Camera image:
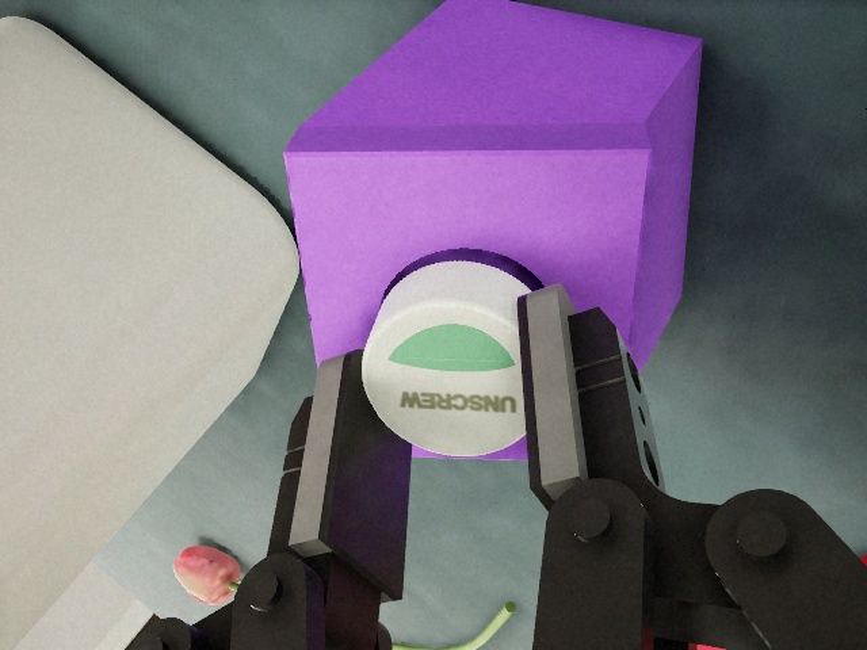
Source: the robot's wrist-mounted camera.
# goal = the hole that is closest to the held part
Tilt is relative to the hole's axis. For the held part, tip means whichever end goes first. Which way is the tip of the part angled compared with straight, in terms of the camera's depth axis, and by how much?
Away from the camera, 3°

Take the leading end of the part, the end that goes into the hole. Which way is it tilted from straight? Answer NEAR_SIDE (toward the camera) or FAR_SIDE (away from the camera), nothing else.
FAR_SIDE

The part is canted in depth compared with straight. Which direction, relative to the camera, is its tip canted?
Away from the camera

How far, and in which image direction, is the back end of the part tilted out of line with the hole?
5° to the left

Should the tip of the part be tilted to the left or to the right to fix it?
The tip should be tilted to the left.

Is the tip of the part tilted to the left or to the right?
The tip is tilted to the right.
